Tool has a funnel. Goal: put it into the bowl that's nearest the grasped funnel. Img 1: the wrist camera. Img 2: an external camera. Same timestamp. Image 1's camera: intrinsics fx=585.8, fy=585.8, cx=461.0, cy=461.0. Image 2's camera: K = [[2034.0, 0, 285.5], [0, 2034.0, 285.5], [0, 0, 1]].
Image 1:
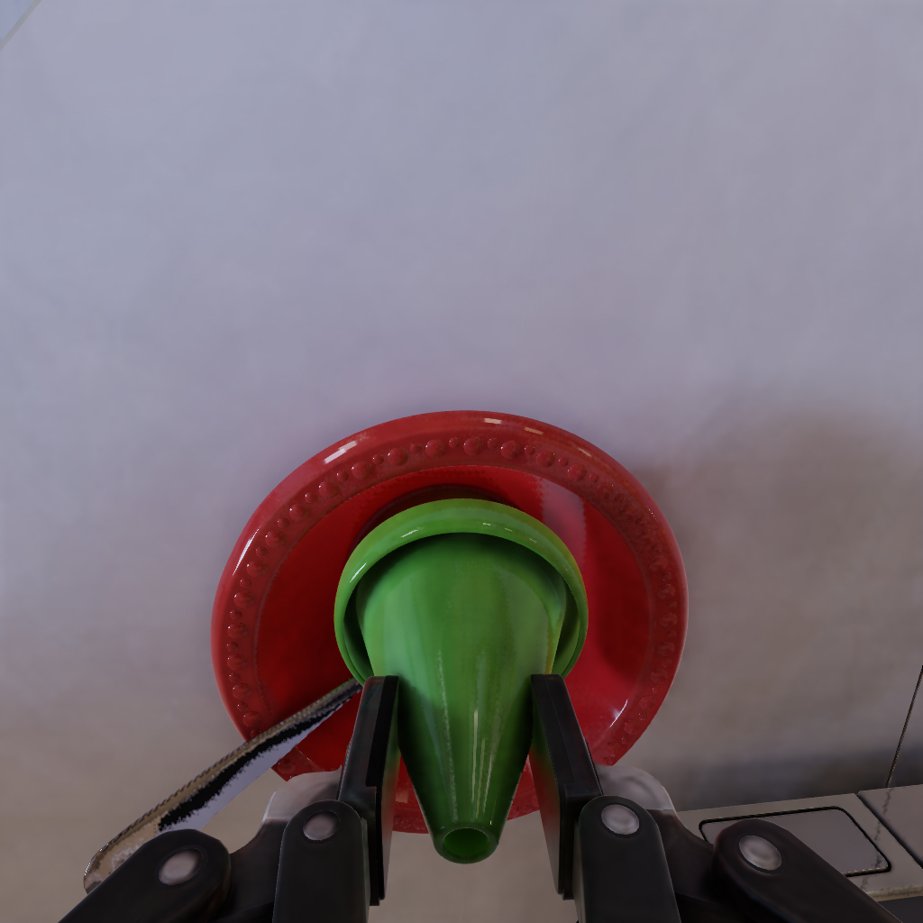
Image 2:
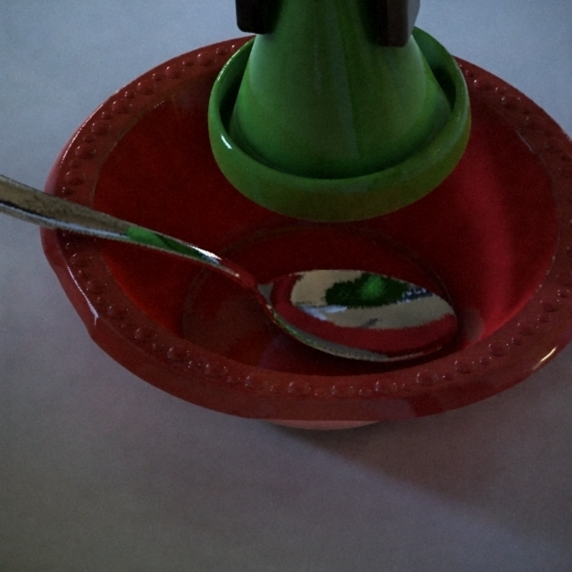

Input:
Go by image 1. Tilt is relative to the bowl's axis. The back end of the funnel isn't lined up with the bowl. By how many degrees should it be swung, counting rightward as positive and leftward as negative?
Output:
+7°
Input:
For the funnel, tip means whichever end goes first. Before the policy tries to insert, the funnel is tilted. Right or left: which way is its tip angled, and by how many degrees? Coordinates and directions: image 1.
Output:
Right, 7 degrees
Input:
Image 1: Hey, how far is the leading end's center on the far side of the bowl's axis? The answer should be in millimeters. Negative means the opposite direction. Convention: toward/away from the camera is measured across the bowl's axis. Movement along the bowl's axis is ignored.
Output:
-21.9
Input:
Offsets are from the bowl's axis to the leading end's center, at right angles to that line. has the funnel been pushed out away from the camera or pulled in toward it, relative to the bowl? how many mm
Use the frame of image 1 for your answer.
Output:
pulled in toward the camera, 21.9 mm
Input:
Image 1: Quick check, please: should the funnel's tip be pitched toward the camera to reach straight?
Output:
No
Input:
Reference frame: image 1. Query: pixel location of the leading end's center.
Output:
[461, 604]
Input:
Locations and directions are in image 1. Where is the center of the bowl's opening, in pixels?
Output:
[461, 656]
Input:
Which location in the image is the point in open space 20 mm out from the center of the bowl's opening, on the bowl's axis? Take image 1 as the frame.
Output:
[470, 701]
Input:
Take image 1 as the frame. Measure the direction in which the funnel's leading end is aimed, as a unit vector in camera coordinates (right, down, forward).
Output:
[-0.02, -0.40, 0.92]
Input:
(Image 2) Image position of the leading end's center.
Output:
[340, 128]
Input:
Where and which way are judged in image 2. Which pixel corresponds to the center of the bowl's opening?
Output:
[326, 199]
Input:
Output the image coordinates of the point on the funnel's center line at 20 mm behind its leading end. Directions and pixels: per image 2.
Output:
[334, 74]
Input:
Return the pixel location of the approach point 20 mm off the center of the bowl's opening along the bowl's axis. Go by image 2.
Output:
[329, 142]
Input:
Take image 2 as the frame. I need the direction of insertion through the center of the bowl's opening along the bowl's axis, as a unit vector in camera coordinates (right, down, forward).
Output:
[-0.03, 0.71, 0.71]
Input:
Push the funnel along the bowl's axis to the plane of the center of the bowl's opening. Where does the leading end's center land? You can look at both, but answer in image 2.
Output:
[339, 145]
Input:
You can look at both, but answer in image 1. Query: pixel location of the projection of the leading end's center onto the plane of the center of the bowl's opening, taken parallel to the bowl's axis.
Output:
[458, 593]
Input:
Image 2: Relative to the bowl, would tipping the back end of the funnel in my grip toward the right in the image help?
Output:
Yes
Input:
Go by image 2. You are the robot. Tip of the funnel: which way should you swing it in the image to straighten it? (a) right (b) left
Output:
b
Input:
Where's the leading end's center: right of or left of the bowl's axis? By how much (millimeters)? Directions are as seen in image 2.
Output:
2.7 mm right
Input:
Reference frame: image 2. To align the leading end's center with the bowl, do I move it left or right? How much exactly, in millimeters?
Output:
2.7 mm left
